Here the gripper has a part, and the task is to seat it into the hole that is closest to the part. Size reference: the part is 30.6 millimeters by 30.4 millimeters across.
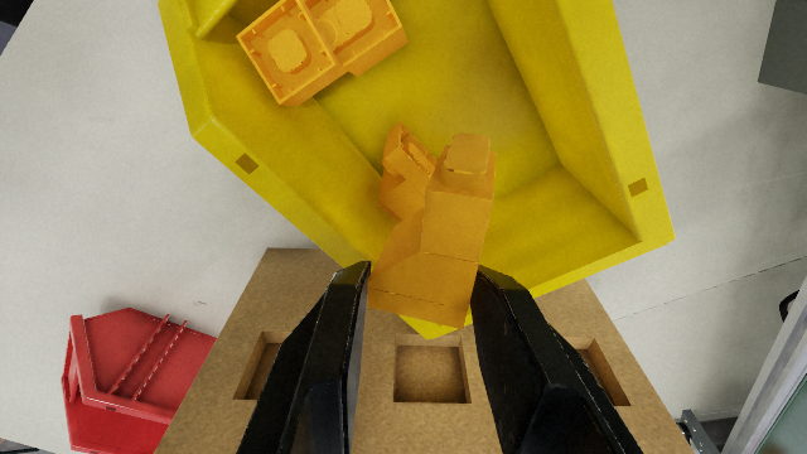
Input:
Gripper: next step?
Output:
Turn the part 14° counterclockwise, as seen from its tail end. Shift the part 5.6 mm right and 10.0 mm away from the camera. Then slide it straight in.
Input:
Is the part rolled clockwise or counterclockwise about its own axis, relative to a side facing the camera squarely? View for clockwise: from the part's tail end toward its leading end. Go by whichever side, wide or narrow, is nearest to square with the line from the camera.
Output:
Clockwise
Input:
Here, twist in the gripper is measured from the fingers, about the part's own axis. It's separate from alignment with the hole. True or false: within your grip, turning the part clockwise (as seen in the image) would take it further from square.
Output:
True
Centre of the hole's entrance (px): (429, 365)
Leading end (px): (424, 284)
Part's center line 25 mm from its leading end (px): (430, 226)
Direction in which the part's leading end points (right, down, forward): [-0.03, 0.81, 0.59]
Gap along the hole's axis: 69.2 mm
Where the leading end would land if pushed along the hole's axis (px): (416, 383)
